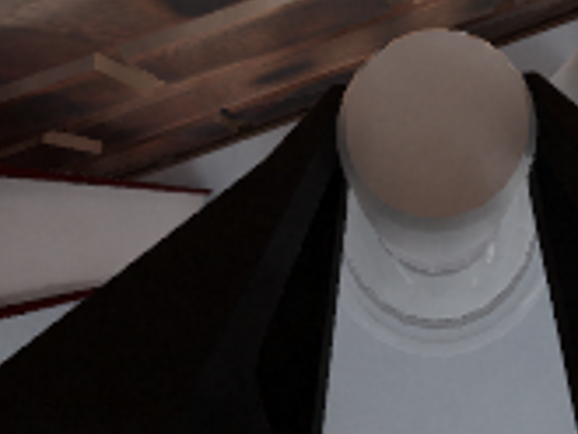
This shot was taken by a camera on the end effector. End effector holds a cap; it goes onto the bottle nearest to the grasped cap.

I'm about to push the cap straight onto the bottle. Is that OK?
Not yet. Swing the cap's top 10 degrees down in the image, pivoting on its lower end. Move the cap 6.0 mm down in the image. Then slide it straight on.
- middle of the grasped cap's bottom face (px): [434, 162]
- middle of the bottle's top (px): [435, 192]
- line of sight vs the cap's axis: 15 degrees
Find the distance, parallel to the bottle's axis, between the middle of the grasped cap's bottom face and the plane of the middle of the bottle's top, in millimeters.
Hard to tell when looking along the axis: roughly 0 to 13 mm. A look from the side would settle it.
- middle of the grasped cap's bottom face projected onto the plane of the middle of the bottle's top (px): [434, 165]
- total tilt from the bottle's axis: 10 degrees
